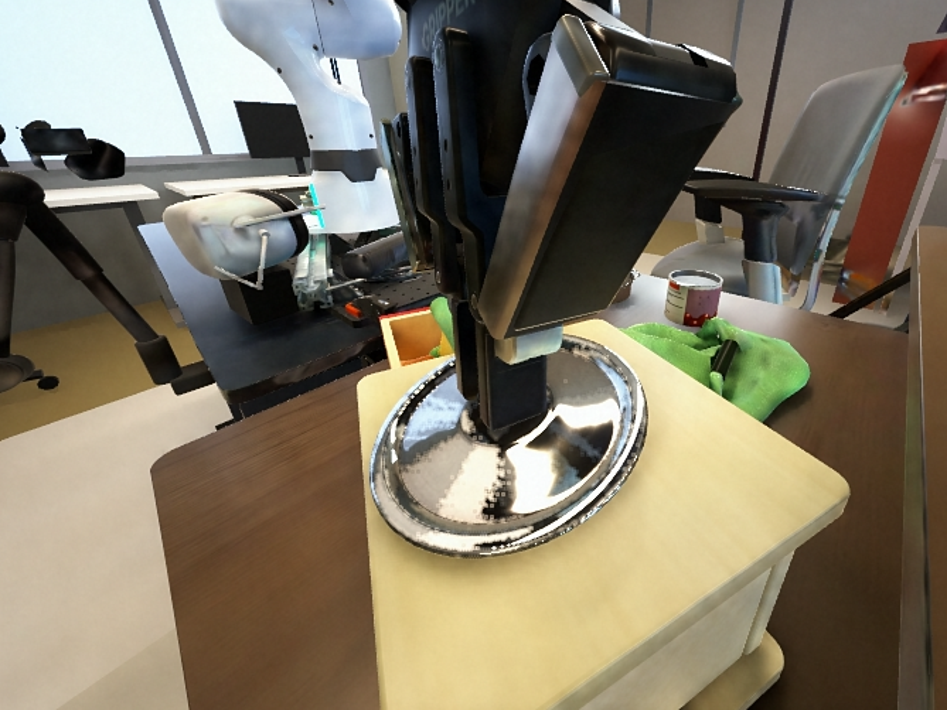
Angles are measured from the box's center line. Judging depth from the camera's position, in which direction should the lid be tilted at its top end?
Away from the camera's position

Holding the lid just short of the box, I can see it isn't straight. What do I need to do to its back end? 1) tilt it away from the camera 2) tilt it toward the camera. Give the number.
1

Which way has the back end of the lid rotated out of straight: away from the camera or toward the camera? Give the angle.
Toward the camera, 5°

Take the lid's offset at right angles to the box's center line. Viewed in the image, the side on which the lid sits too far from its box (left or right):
Left

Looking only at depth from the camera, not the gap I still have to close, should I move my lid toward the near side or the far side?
Toward the far side.

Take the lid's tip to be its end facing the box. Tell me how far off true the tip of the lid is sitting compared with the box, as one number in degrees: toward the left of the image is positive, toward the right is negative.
-11°

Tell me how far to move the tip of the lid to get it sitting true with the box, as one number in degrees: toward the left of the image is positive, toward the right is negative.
11°
